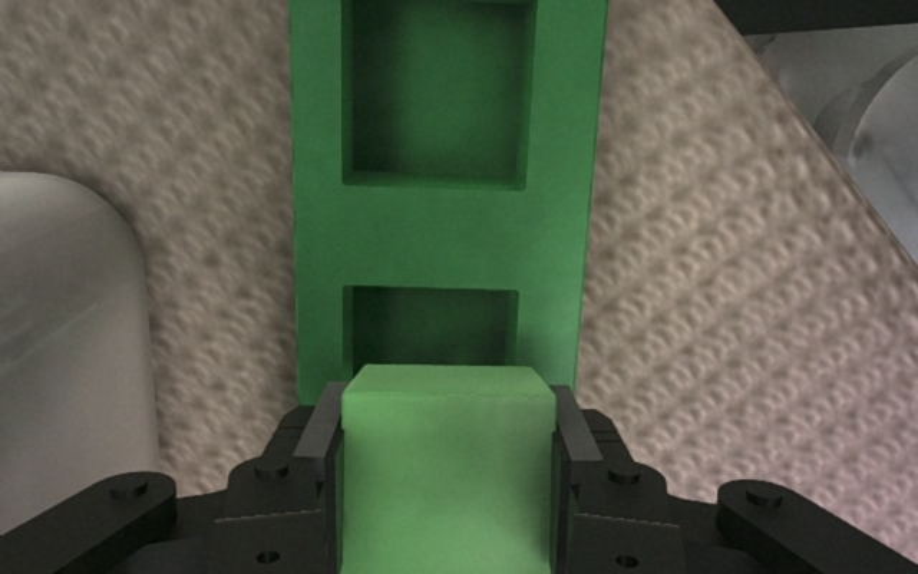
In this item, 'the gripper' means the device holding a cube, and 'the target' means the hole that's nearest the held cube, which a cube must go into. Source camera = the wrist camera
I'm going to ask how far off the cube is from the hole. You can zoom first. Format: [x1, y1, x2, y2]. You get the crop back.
[190, 84, 680, 574]
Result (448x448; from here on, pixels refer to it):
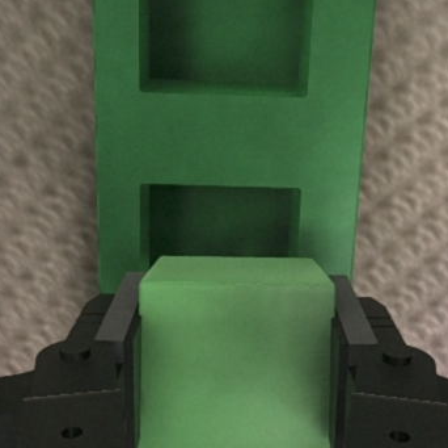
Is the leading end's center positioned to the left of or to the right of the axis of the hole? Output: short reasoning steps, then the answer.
Leading end at [235, 333], hole at [218, 261]
Gap along the axis ≈ 9.1 mm
Pushed straight in, it lands at [234, 315]
Its miss has a component of 15.9 px to the right
Scale that way ≈ 4.11 px/mm
Offset = 15.9 / 4.11 = 3.9 mm
Answer: Right
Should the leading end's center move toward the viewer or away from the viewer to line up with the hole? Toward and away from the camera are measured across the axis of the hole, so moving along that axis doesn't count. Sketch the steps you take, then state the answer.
Leading end at [235, 333], hole at [218, 261]
Gap along the axis ≈ 9.1 mm
Pushed straight in, it lands at [234, 315]
Its miss has a component of 54.5 px away from the viewer
Scale that way ≈ 3.78 px/mm
Offset = 54.5 / 3.78 = 14.4 mm
Answer: Toward
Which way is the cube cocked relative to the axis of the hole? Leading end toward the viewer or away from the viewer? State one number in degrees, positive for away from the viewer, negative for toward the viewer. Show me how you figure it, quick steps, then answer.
Leading end at [235, 333]
30 mm back along its center line: [235, 370]
If it were straight, that would be at [237, 408]
The difference has a component of 35.5 px toward the viewer
At about 4.57 px/mm, that's 35.5 / 4.57 = 7.8 mm
Its back end leans asin(7.8 / 30) = 15° that way, so its leading end points away from the viewer
Answer: 15
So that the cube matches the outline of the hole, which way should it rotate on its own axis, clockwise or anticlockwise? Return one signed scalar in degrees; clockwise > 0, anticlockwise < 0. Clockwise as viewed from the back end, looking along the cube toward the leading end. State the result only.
1
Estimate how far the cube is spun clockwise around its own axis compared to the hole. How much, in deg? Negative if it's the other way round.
-1
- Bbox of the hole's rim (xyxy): [139, 183, 301, 333]
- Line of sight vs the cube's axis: 13°
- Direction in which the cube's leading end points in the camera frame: [-0.02, -0.03, 1.00]
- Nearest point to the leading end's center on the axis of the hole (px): [218, 276]
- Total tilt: 15°
